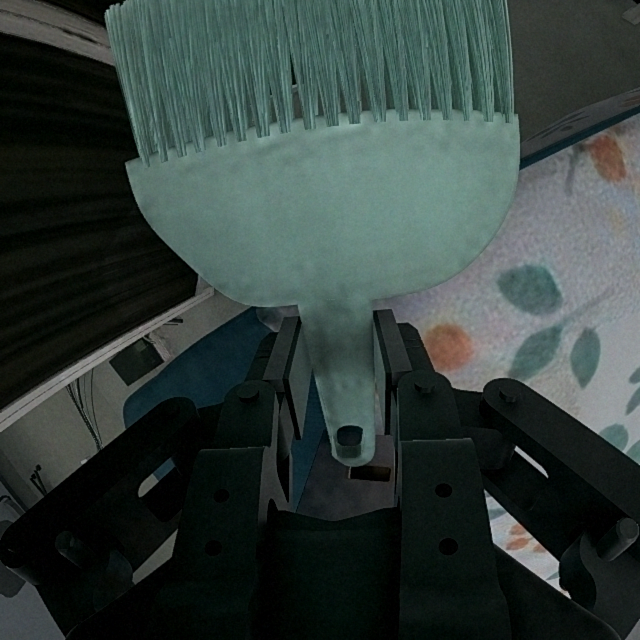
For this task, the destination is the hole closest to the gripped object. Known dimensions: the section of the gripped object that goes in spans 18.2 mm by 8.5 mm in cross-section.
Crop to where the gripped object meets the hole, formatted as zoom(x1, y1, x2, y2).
zoom(250, 360, 440, 550)
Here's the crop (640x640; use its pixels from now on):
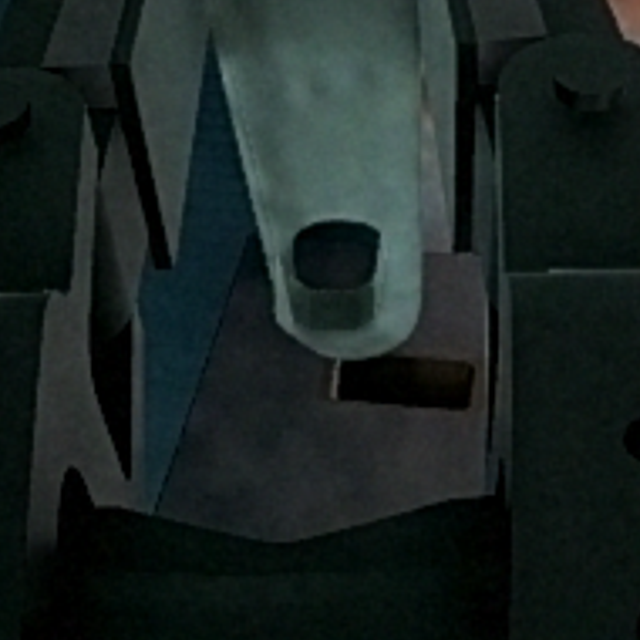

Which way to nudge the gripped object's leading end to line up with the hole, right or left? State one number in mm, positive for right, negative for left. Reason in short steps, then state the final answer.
Leading end at [355, 340], hole at [404, 380]
Gap along the axis ≈ 8.2 mm
Pushed straight in, it lands at [352, 381]
Its miss has a component of 51.3 px left
Scale that way ≈ 7.24 px/mm
Offset = 51.3 / 7.24 = 7.1 mm
Final answer: 7.1

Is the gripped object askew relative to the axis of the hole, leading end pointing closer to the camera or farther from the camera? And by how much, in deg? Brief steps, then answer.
If it were straight, the gripped object would be seen about 46° from end-on
It's seen about 38° from end-on
Its back end leans 46 - 38 = 8° closer to the camera, so its leading end points farther from the camera
Final answer: Farther, 8°

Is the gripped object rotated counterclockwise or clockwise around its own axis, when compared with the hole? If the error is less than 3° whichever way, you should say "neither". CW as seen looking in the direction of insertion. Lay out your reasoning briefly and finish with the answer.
Across its leading end, its midline runs from [322, 341] to [388, 338]
Matched to the hole, that would run from [323, 338] to [388, 341]
So it's rolled about 7° counterclockwise
Final answer: Counterclockwise
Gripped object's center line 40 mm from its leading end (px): [333, 119]
